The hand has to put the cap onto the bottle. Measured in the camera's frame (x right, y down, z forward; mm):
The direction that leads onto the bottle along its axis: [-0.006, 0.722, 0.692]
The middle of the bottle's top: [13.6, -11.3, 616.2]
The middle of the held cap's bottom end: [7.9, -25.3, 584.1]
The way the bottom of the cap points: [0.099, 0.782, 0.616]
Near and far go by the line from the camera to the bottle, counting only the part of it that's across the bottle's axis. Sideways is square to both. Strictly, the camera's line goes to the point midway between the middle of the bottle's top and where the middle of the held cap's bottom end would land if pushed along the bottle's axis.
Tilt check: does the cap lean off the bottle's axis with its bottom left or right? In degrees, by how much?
right, 6 degrees
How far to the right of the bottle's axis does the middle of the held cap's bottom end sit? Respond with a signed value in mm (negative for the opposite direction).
-5.6
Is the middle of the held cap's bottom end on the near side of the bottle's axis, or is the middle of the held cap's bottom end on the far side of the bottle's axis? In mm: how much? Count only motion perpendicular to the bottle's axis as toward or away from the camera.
near side, 13.6 mm
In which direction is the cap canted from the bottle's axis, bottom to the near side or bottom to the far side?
near side
